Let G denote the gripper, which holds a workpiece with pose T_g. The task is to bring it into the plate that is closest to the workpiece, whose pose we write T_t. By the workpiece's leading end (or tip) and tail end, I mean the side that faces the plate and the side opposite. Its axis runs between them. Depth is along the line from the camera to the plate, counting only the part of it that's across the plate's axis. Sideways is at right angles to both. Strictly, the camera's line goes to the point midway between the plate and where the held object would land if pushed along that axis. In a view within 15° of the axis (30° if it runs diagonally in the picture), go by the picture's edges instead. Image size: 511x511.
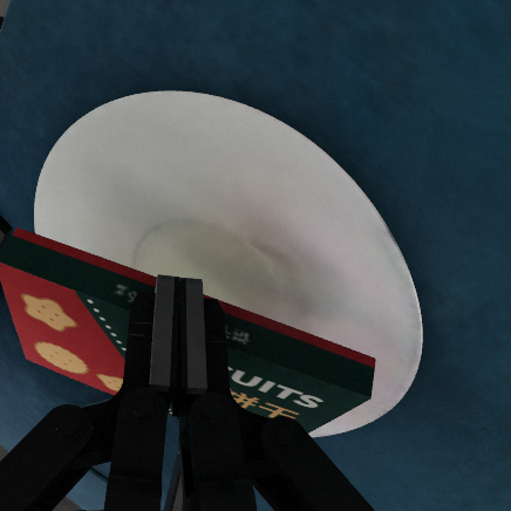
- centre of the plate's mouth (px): (200, 310)
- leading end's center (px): (174, 344)
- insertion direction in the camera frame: [0.41, -0.63, 0.66]
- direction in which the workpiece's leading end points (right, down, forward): [0.28, -0.81, 0.52]
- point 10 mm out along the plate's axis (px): (191, 323)
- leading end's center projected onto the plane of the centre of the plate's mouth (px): (207, 297)
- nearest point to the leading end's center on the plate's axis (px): (167, 356)
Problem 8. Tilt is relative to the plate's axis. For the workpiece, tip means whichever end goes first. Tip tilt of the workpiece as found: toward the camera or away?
As found, the tip is tilted 8.4° toward the camera.
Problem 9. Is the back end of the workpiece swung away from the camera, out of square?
Yes
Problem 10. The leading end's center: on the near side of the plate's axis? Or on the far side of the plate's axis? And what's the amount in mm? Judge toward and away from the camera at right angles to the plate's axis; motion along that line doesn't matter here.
near side, 10.9 mm
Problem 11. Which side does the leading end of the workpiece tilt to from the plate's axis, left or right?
left
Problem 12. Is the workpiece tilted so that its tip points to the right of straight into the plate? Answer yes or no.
no
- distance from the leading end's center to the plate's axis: 10.9 mm
